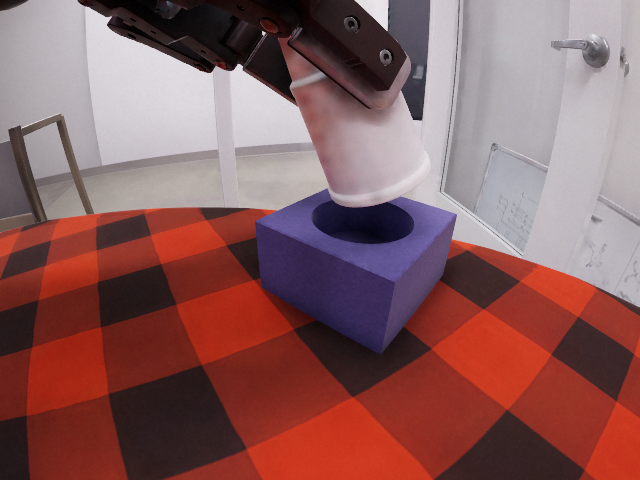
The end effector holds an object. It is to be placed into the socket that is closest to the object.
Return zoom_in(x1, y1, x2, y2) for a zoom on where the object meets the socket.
zoom_in(230, 0, 510, 280)
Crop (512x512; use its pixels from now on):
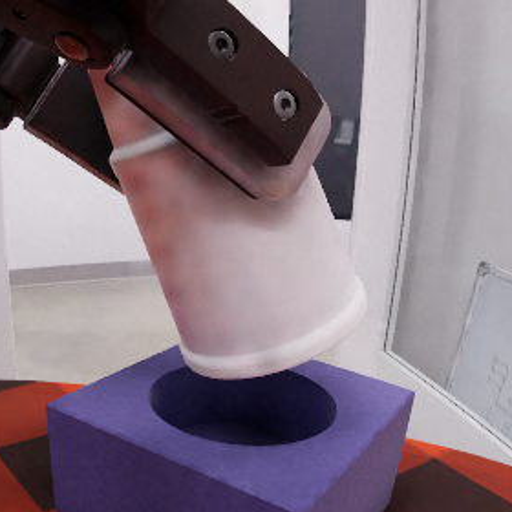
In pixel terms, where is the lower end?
(274, 325)
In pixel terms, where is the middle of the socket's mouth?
(243, 397)
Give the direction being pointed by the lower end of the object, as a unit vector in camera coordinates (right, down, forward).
[0.40, 0.76, 0.51]
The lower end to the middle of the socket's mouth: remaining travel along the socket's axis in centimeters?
1.94 cm
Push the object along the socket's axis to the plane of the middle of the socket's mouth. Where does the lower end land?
(267, 403)
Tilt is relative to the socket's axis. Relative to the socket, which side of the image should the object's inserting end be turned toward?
Left
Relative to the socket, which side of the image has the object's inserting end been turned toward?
Right
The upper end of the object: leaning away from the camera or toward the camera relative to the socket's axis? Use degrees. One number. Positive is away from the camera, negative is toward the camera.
-8
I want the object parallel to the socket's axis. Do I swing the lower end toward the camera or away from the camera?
Toward
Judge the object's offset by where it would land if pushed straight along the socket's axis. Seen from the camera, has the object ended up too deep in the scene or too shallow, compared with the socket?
Too shallow
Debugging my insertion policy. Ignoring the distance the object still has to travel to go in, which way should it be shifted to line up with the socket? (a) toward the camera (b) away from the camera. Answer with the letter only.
b
